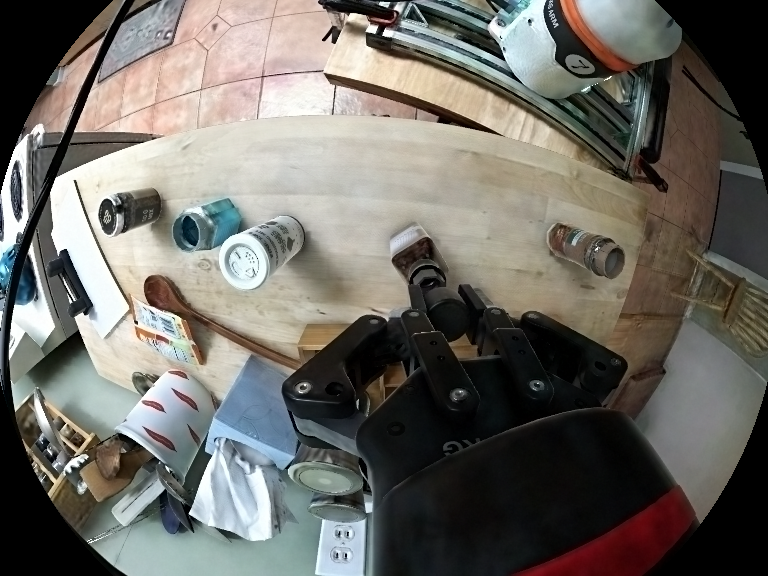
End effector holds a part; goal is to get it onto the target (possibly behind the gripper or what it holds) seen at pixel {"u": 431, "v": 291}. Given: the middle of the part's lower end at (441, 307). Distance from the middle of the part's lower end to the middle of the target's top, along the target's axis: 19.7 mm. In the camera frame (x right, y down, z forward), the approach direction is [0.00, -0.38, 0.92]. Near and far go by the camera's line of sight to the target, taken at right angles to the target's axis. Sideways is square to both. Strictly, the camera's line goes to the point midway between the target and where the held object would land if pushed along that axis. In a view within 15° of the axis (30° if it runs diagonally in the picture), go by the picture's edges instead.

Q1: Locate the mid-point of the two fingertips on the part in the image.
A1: (437, 298)
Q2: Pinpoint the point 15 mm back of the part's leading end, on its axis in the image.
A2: (446, 319)
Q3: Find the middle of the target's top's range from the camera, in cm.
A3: 17.9 cm
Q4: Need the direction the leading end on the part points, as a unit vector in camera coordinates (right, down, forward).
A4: [0.00, -0.37, 0.93]
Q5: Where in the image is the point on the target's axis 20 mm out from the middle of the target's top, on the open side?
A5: (436, 304)
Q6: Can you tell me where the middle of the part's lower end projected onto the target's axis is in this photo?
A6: (436, 304)
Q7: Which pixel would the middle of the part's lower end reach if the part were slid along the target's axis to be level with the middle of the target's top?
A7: (435, 294)
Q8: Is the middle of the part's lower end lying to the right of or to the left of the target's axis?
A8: right
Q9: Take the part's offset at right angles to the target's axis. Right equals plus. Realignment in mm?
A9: -2 mm
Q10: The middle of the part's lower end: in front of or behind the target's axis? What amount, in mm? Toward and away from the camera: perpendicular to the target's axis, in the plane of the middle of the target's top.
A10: behind, 3 mm
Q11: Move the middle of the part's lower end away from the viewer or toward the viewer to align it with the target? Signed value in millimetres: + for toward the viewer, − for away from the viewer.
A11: 3
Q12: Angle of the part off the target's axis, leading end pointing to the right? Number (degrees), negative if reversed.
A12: 0
